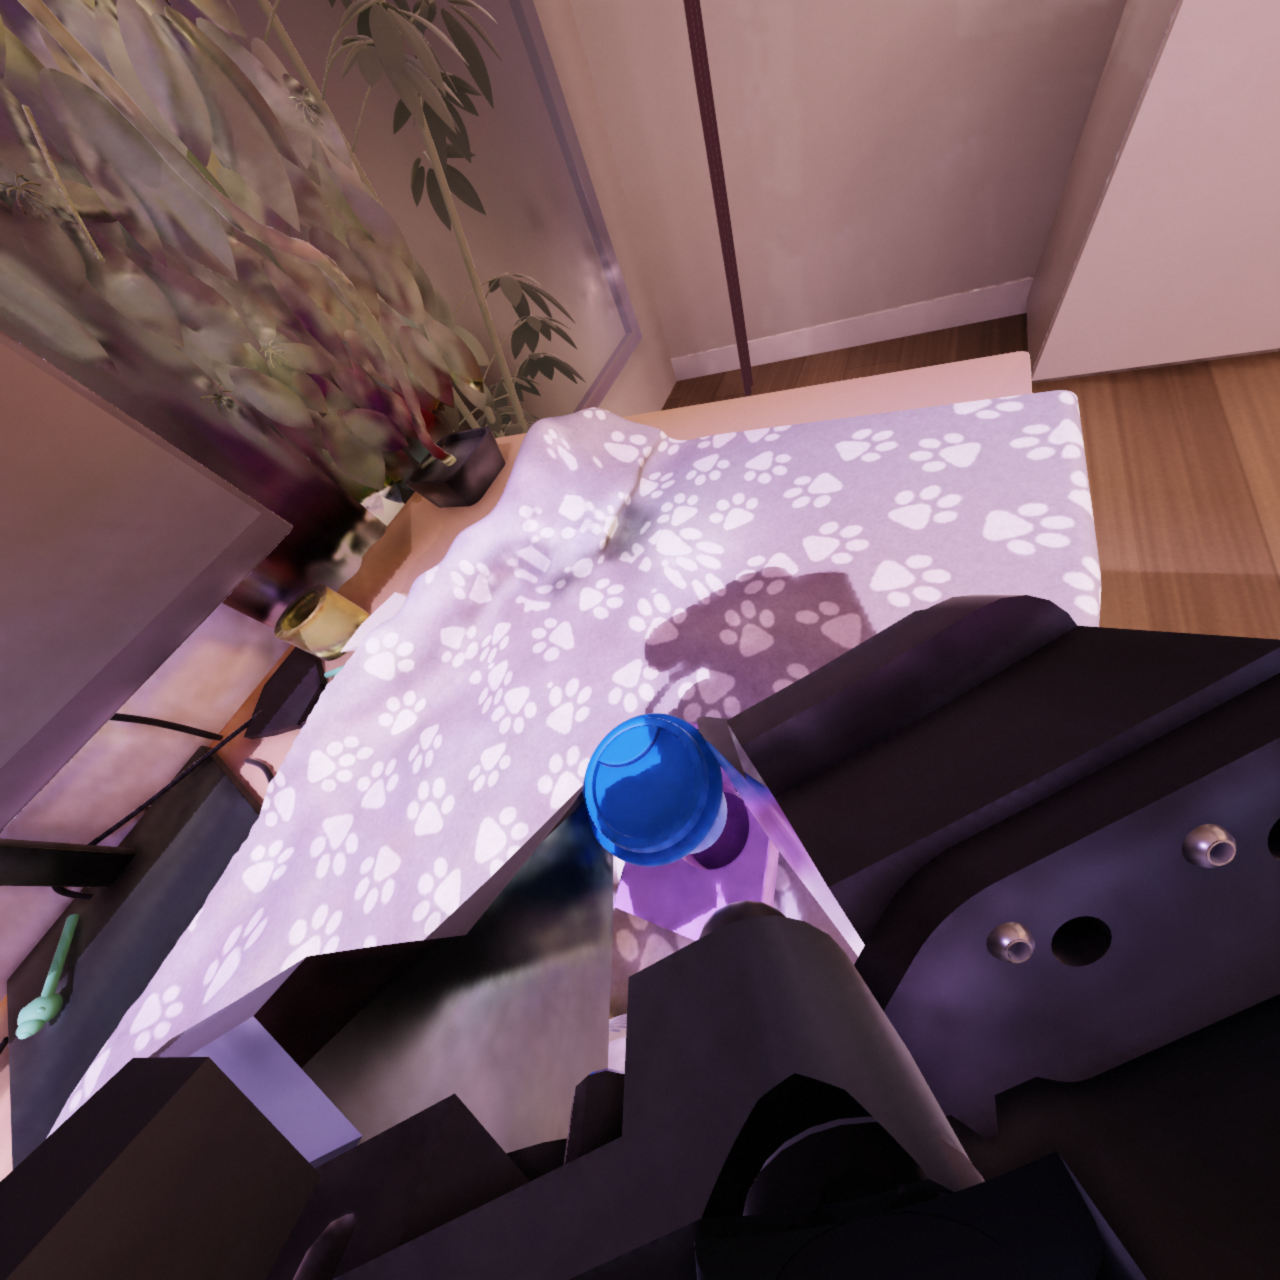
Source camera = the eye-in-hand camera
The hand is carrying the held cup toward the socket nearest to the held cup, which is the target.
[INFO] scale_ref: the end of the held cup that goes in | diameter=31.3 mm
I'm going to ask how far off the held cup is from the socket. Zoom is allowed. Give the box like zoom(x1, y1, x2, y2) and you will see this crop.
zoom(610, 730, 790, 910)
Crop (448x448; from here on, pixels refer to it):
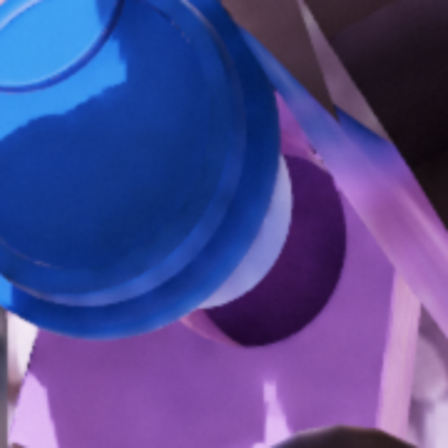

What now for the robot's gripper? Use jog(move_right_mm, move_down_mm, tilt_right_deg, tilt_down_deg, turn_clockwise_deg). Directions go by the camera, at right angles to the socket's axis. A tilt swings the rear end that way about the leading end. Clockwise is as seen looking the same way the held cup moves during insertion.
jog(0.3, 0.1, 0, 0, 0)
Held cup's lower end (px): x=194, y=197
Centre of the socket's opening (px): x=238, y=226
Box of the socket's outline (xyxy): [139, 119, 346, 346]
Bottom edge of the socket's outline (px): x=248, y=347
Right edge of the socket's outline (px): x=345, y=219
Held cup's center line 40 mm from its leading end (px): x=92, y=128
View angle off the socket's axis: 15.1°
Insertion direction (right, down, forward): [0.36, 0.51, 0.78]
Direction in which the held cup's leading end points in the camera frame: [0.36, 0.51, 0.78]
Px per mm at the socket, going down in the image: 7.0
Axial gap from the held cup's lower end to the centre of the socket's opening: 2.50 cm
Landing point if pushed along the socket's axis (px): x=237, y=225
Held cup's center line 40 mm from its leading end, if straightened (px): x=93, y=131
